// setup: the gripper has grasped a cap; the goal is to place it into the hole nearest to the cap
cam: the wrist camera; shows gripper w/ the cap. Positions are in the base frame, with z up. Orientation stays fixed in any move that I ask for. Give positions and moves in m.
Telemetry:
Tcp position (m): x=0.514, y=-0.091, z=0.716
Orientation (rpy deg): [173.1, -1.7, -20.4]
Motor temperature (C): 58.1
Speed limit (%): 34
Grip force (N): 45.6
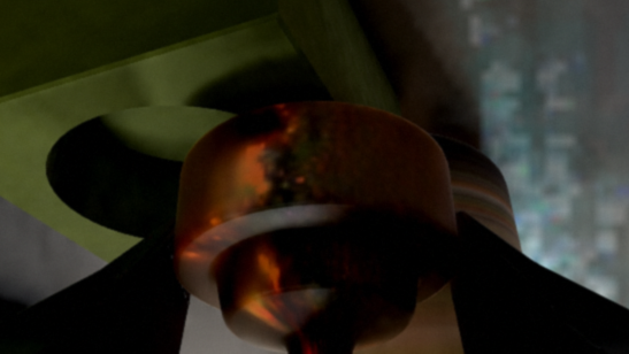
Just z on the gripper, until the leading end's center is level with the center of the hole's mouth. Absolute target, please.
x=0.514, y=-0.091, z=0.714
